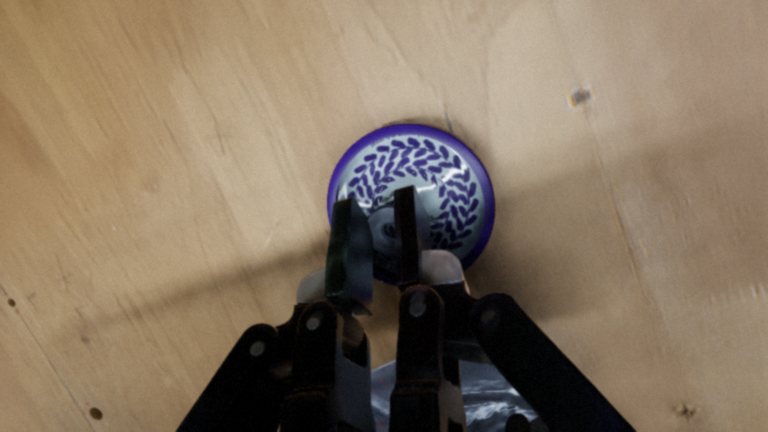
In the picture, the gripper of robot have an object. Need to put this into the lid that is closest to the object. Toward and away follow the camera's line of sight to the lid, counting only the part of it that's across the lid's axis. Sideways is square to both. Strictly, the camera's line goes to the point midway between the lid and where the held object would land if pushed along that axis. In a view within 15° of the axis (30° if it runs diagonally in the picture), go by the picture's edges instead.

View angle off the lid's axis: 17 degrees
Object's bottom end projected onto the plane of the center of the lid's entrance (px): (394,226)
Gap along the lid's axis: 4 mm
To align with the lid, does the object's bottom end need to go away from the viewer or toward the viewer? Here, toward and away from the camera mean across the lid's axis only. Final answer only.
Toward
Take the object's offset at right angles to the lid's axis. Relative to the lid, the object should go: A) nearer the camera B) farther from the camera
A
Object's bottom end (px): (392,229)
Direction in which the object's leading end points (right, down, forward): [0.20, -0.33, 0.92]
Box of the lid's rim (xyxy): [335, 134, 484, 279]
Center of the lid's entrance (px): (407,210)
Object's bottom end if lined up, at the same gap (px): (405,213)
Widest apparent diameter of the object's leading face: 54 px
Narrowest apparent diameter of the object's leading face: 48 px
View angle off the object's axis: 24 degrees
